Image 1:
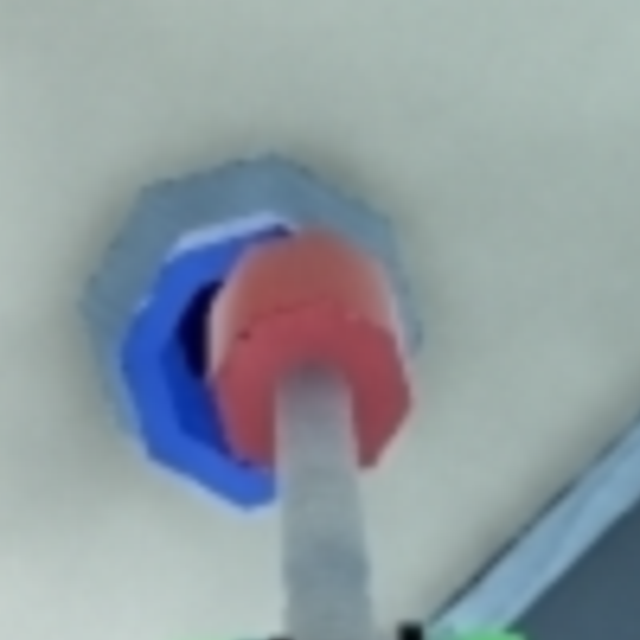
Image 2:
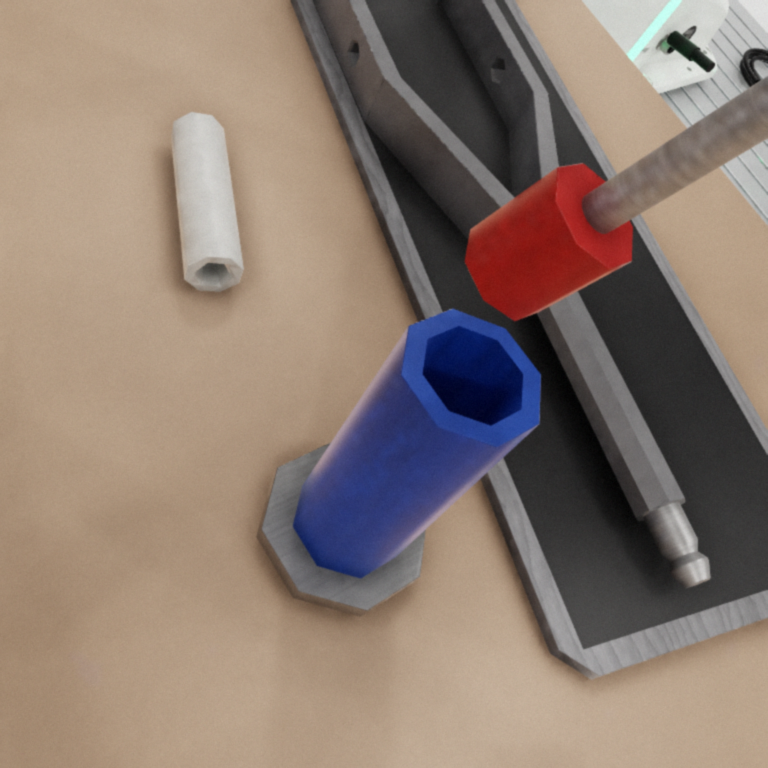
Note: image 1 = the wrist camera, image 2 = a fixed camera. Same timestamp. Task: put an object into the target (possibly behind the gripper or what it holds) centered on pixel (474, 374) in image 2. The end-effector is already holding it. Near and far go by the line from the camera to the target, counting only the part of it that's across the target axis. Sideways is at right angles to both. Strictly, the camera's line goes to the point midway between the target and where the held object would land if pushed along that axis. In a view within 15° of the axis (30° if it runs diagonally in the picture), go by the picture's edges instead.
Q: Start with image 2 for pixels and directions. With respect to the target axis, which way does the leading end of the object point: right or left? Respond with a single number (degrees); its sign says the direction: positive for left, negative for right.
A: 17
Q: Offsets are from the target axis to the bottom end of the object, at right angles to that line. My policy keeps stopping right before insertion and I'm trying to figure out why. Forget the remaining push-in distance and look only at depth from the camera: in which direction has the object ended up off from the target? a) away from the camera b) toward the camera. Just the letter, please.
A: a
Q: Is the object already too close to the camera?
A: No
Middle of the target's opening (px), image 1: [263, 367]
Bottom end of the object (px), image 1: [306, 316]
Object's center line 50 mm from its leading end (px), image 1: [322, 530]
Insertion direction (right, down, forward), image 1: [-0.15, -0.04, 0.99]
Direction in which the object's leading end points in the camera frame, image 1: [-0.13, -0.33, 0.93]
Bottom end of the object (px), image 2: [503, 272]
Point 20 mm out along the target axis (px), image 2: [524, 315]
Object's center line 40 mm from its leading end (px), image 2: [703, 147]
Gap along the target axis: 22.6 mm
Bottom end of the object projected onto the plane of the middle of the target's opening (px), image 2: [450, 342]
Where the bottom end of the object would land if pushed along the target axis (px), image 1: [298, 303]
